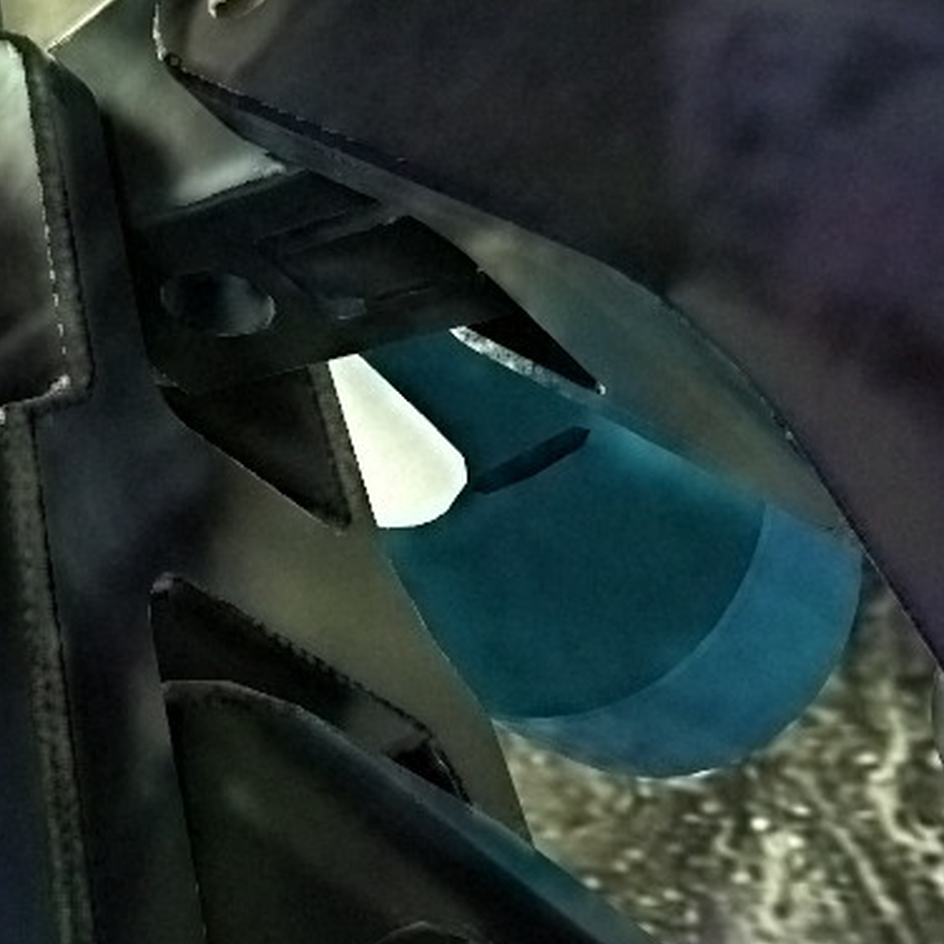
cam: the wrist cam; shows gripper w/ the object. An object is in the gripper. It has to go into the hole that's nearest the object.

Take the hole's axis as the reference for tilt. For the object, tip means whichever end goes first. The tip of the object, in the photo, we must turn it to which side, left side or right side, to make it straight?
left
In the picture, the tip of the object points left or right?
right
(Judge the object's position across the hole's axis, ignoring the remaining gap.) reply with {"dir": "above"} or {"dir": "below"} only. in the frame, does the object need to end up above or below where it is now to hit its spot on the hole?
{"dir": "above"}
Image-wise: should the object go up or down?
Up
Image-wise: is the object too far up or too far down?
Too far down
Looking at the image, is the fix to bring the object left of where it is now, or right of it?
The fix is to bring it right.
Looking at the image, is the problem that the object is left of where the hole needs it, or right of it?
It's left of it.
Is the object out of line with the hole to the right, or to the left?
left
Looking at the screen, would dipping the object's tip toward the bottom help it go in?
No
